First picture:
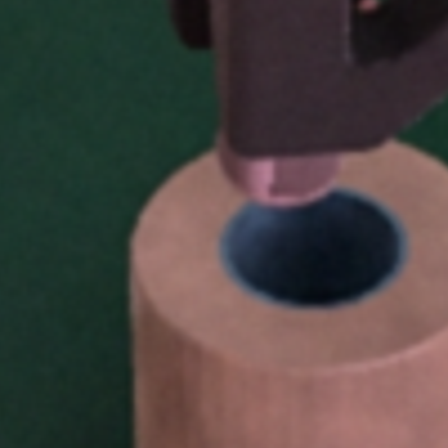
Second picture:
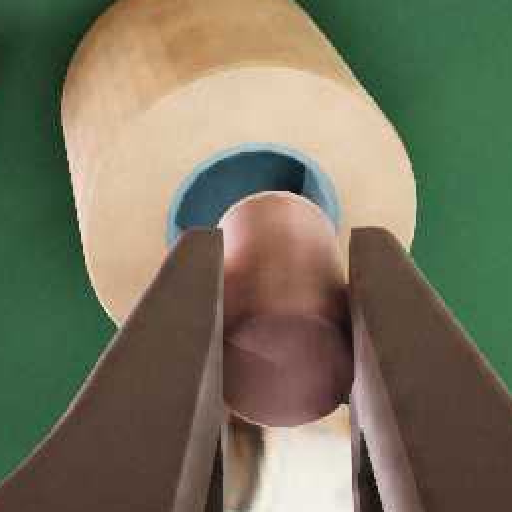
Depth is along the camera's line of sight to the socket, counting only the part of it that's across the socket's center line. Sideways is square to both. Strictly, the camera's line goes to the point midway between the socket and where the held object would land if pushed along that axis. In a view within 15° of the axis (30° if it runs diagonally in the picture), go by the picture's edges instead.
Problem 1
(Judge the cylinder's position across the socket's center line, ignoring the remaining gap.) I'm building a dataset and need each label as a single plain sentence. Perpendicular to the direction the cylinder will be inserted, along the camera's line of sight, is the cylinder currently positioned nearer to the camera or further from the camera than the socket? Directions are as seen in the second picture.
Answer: It is positioned nearer to the camera.
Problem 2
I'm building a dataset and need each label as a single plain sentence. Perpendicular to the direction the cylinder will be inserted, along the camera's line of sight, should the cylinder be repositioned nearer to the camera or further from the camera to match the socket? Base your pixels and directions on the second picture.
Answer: It should be repositioned further from the camera.
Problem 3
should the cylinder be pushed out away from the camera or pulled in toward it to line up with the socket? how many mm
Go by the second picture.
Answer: pushed out away from the camera, 3.0 mm
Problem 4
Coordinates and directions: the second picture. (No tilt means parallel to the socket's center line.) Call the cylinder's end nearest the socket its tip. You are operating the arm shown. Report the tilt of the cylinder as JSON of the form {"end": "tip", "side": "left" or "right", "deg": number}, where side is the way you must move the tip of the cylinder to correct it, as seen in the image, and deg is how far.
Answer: {"end": "tip", "side": "left", "deg": 9}
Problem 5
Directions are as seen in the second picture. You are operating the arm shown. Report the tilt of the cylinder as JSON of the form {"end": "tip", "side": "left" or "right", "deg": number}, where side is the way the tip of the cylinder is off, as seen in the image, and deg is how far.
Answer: {"end": "tip", "side": "right", "deg": 9}
